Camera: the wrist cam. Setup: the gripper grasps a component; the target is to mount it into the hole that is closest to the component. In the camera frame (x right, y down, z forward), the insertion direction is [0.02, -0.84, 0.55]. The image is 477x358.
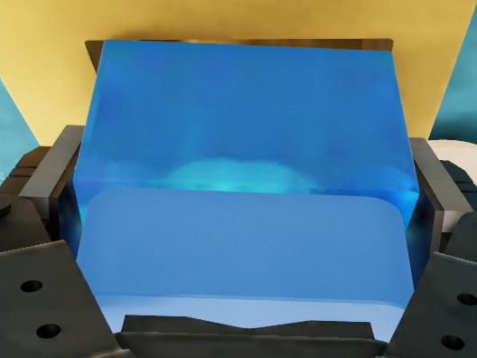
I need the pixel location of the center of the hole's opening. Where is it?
[244, 119]

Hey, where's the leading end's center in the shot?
[244, 139]

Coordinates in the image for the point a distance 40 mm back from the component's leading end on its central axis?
[240, 288]

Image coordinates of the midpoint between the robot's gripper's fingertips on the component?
[244, 174]

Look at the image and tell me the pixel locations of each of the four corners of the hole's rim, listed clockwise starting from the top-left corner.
[82, 39], [395, 38], [364, 178], [136, 177]

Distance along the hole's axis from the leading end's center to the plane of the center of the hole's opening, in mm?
6.4 mm

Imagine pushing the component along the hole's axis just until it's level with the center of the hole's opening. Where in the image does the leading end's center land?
[244, 117]

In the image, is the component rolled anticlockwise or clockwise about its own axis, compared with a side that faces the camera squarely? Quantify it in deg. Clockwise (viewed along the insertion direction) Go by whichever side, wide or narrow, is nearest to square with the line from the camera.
Clockwise, 1°

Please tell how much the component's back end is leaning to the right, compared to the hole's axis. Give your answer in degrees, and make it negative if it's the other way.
0

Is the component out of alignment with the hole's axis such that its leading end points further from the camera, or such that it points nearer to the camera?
Further

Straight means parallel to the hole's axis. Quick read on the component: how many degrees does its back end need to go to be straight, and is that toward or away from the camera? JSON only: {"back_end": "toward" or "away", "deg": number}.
{"back_end": "away", "deg": 11}

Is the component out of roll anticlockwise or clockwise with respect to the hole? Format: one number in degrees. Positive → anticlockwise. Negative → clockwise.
-5

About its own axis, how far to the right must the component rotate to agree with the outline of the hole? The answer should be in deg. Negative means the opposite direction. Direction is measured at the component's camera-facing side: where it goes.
-5
